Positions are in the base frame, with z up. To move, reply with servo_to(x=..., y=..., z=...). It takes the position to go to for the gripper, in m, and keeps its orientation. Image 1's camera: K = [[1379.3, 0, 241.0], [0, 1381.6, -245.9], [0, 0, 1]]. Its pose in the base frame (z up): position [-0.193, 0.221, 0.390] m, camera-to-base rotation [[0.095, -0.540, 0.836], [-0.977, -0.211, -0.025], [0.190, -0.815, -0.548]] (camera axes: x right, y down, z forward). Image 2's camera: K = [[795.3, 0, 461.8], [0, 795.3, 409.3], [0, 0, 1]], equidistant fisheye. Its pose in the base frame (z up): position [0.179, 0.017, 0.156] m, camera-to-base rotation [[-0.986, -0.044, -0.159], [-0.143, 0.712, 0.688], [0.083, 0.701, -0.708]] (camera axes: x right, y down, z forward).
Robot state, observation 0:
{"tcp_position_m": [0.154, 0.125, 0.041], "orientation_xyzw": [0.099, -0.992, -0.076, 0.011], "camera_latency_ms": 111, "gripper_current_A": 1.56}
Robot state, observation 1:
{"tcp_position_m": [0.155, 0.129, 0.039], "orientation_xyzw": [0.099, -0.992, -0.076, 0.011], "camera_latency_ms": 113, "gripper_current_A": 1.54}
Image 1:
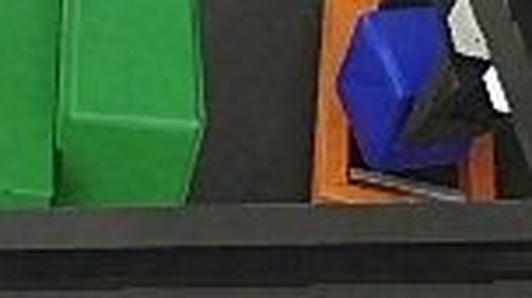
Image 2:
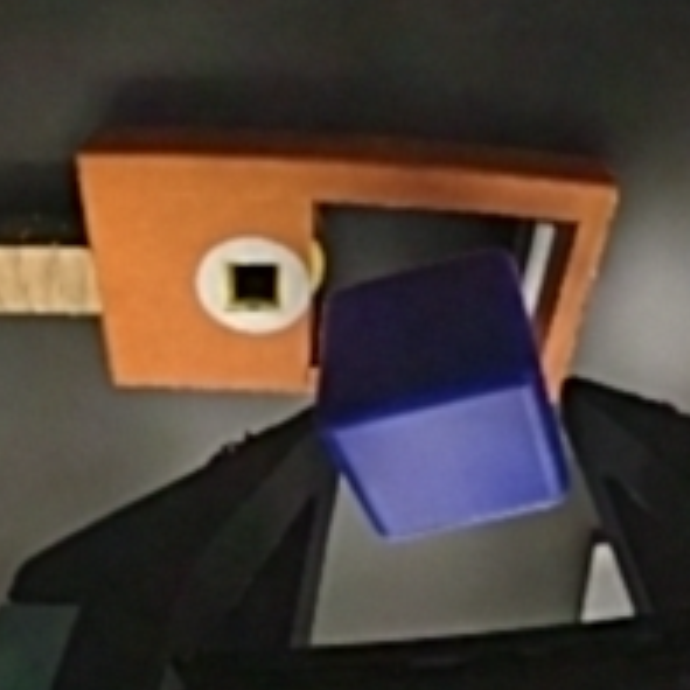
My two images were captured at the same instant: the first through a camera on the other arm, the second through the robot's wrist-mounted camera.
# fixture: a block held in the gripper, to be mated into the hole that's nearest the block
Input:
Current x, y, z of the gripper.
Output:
[0.155, 0.129, 0.039]
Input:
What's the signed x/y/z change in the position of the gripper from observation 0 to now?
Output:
[0.001, 0.004, -0.002]
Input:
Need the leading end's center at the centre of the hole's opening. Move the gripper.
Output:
servo_to(x=0.156, y=0.123, z=0.034)
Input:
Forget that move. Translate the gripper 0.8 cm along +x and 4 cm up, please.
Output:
servo_to(x=0.163, y=0.129, z=0.079)
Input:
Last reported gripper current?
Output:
1.54 A
